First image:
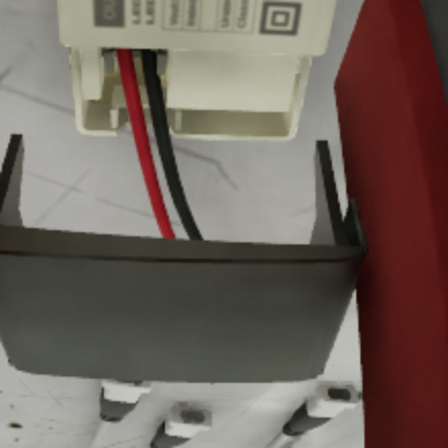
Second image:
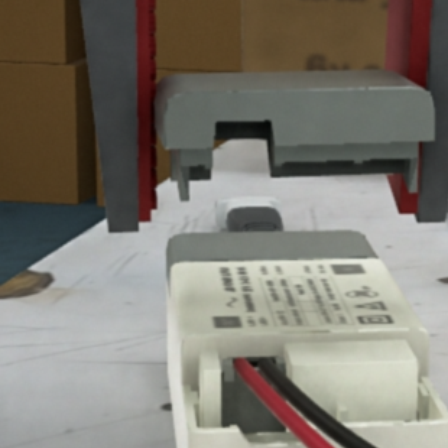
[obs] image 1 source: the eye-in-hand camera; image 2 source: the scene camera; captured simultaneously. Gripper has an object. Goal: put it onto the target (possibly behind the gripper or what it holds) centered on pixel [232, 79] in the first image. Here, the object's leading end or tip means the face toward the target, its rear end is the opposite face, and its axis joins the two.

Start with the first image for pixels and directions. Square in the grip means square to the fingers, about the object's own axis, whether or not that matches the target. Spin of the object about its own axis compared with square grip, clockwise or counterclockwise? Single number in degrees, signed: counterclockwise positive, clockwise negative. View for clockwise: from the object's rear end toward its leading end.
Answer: 0

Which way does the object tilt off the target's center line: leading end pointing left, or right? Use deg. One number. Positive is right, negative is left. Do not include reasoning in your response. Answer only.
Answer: 1

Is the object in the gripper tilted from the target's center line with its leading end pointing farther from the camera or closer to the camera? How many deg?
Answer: farther, 1°

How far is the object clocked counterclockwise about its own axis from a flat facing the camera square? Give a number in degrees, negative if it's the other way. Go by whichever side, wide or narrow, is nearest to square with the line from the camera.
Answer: 2

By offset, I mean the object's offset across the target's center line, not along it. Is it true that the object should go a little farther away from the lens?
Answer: Yes

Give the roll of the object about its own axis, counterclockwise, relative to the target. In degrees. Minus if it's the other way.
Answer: 1

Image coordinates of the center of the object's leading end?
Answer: [168, 204]

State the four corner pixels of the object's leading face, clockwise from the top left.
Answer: [11, 133], [327, 140], [300, 260], [39, 254]

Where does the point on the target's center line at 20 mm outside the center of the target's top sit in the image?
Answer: [241, 171]

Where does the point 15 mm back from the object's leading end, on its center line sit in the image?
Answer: [163, 307]

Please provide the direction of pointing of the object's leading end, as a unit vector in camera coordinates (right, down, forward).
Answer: [0.02, -0.61, 0.79]

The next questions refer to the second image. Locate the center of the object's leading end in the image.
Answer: [291, 189]

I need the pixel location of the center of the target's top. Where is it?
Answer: [350, 351]

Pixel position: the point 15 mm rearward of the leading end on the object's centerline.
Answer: [289, 93]

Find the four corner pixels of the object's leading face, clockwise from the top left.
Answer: [170, 182], [392, 174], [417, 196], [180, 205]

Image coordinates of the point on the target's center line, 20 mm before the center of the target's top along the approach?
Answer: [351, 228]

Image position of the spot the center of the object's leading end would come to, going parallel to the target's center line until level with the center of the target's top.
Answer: [291, 353]

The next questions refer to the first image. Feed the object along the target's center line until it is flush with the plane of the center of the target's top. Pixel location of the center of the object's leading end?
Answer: [171, 76]

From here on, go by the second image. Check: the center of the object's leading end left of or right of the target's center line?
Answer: left
